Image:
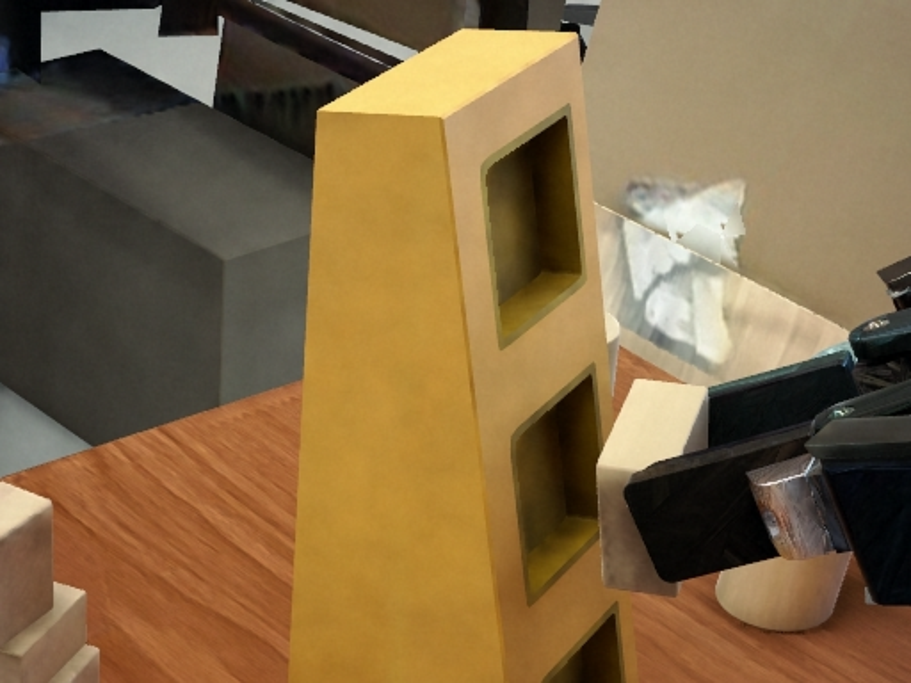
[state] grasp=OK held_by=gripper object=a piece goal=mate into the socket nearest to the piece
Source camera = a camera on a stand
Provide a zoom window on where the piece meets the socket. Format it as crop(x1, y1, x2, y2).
crop(470, 220, 900, 650)
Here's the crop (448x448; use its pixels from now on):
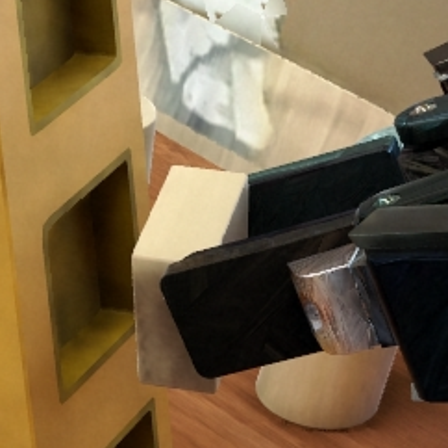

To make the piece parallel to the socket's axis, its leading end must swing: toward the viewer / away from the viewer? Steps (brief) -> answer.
Leading end at x=154, y=273
10 mm back along its center line: x=207, y=280
If it were straight, that would be at x=204, y=279
The difference has a component of 4.4 px away from the viewer
At about 2.21 px/mm, that's 4.4 / 2.21 = 2.0 mm
Its tail end leans asin(2.0 / 10) = 12° that way, so its leading end points toward the viewer
Final answer: away

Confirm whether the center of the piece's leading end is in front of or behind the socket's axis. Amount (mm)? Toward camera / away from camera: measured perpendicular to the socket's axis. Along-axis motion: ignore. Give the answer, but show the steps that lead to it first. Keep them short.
Leading end at x=154, y=273, socket at x=95, y=274
Gap along the axis ≈ 13.2 mm
Pushed straight in, it lands at x=90, y=265
Its miss has a component of 6.0 px toward the viewer
Scale that way ≈ 2.36 px/mm
Offset = 6.0 / 2.36 = 2.5 mm
Final answer: in front, 2.5 mm

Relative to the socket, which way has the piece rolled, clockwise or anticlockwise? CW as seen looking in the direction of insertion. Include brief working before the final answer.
Across its leading end, its midline runs from x=151, y=207 to x=157, y=337
Matched to the socket, that would run from x=154, y=201 to x=154, y=344
So it's rolled about 9° anticlockwise
Final answer: anticlockwise
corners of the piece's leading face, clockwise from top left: x=171, y=163, x=177, y=291, x=137, y=386, x=129, y=254
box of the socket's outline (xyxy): [45, 159, 141, 393]
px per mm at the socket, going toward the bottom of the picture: 5.4
